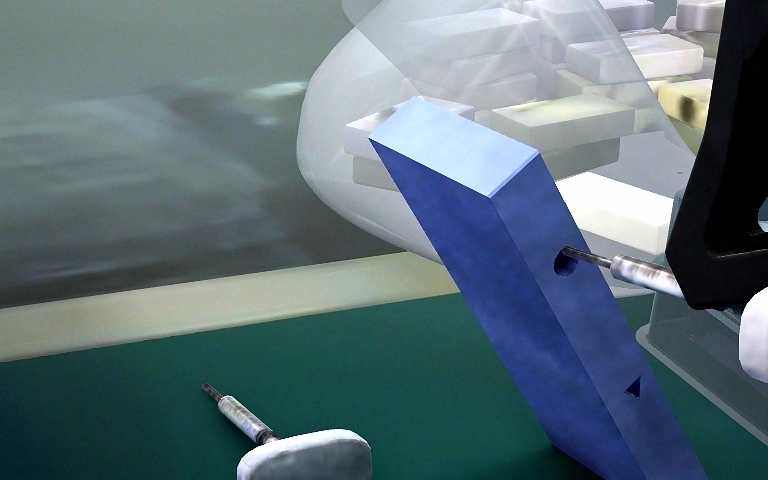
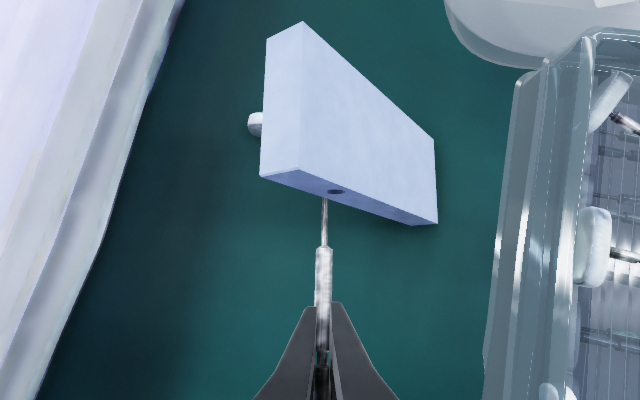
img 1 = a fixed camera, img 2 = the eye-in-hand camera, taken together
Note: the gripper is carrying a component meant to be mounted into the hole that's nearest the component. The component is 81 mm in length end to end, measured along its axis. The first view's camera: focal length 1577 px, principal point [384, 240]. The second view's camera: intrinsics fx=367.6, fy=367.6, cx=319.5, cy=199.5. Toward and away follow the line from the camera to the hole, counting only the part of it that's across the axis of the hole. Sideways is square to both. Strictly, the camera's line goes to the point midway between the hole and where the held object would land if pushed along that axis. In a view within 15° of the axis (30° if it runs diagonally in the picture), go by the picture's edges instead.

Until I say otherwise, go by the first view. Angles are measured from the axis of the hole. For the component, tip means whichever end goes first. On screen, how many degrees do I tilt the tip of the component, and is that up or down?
7°, up
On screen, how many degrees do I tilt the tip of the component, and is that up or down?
7°, up
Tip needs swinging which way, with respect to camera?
Toward the camera.
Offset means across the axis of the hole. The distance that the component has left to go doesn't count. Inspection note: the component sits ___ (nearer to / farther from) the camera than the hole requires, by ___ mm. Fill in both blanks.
Nearer to, 5.4 mm
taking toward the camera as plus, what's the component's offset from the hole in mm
+5.4 mm
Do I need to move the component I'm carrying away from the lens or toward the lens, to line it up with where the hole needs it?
I need to move it away from the lens.
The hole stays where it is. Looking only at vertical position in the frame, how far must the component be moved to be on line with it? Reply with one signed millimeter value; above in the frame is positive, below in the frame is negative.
-2.3 mm
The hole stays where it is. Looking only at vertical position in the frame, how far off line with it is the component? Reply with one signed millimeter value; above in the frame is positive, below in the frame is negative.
+2.3 mm
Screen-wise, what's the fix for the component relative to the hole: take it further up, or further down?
Take it further down on the screen.
